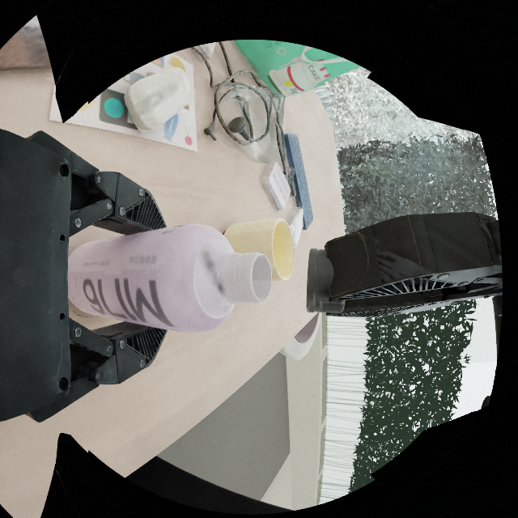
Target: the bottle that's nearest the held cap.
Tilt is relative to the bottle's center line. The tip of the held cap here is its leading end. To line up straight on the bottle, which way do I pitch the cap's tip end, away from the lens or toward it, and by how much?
Away from the lens, 13°

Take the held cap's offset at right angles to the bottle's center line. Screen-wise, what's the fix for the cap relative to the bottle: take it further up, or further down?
Take it further up on the screen.

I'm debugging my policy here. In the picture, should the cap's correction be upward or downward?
Upward

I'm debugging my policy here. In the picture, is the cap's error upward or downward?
Downward

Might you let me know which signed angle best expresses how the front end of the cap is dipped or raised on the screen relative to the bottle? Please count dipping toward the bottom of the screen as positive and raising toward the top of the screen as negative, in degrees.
-4°

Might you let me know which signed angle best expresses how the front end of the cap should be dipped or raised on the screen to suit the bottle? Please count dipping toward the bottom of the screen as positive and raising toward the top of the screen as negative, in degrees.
+4°

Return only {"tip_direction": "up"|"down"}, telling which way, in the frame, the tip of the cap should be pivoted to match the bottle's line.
{"tip_direction": "down"}

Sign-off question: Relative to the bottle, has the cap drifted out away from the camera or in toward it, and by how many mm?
Out away from the camera, 6 mm

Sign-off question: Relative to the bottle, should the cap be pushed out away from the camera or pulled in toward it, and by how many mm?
In toward the camera, 6 mm

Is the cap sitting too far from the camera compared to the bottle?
Yes
